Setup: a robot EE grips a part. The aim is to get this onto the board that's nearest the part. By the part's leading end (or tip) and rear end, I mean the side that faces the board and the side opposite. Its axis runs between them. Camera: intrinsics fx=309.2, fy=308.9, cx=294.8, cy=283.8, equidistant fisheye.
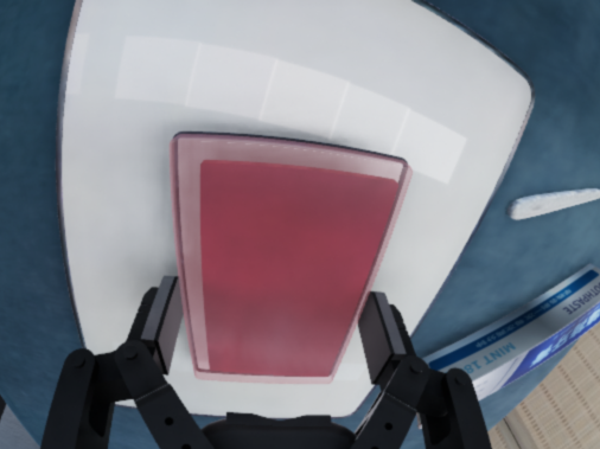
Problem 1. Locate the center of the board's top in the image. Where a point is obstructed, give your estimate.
(271, 272)
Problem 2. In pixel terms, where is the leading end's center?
(274, 291)
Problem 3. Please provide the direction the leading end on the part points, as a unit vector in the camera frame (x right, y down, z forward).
[-0.06, -0.64, 0.77]
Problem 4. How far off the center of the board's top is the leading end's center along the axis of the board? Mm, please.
17.1 mm
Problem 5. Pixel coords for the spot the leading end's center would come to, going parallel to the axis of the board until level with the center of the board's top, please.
(270, 270)
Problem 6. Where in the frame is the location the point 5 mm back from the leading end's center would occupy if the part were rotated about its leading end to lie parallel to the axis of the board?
(275, 298)
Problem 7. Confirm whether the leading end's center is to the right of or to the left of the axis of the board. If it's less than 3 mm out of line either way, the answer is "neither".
neither
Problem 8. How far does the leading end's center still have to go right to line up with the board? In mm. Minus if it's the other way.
+0.3
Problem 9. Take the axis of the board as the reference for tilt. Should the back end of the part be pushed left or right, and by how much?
Right, 6°
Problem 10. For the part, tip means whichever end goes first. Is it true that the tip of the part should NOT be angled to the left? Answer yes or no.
no
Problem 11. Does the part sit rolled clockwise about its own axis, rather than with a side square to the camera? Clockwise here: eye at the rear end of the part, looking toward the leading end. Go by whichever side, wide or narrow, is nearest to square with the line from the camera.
yes
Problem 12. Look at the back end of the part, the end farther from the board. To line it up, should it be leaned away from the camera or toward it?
Toward it
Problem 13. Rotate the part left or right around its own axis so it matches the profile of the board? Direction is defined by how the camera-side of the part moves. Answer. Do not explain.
right
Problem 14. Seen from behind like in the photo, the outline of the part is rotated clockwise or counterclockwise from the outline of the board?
counterclockwise
